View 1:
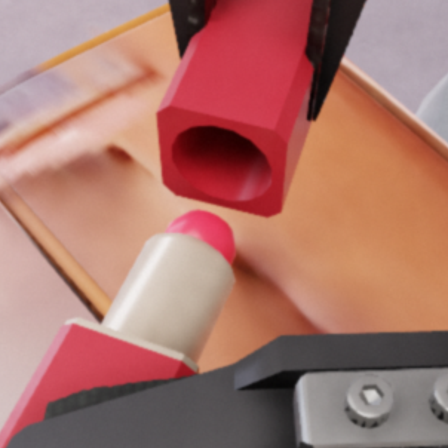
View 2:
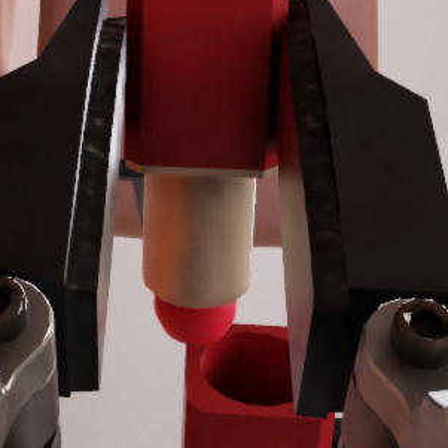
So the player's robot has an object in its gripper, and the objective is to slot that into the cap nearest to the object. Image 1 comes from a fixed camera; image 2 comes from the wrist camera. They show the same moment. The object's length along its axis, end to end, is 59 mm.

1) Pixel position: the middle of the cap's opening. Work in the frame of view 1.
[221, 165]
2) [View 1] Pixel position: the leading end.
[212, 221]
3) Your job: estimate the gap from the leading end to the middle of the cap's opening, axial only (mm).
4.3 mm
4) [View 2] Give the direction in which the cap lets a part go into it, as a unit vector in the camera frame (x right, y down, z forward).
[-0.02, 0.95, 0.31]
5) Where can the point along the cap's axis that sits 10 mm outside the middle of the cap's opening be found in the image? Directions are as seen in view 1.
[202, 212]
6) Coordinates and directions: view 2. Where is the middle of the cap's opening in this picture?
[257, 367]
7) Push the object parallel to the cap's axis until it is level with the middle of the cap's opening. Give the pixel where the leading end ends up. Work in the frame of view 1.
[219, 202]
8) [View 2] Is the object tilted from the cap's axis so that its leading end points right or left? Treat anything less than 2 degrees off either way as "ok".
ok
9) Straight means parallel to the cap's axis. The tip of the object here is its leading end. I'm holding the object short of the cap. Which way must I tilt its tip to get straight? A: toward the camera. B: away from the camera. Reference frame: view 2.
B
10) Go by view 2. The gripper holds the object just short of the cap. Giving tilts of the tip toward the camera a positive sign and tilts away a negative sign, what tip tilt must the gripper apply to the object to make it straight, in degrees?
-5°
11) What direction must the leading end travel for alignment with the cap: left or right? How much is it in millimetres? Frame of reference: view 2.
Right, 9.3 mm
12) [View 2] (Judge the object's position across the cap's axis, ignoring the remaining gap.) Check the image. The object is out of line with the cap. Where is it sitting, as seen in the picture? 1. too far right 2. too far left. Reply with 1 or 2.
2
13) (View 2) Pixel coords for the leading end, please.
[194, 337]
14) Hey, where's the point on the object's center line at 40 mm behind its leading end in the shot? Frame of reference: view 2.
[203, 75]
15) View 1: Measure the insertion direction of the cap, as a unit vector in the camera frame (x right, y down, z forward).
[0.26, -0.82, 0.51]
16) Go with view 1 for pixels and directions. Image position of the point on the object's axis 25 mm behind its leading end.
[149, 344]
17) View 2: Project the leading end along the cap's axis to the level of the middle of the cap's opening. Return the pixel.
[193, 362]
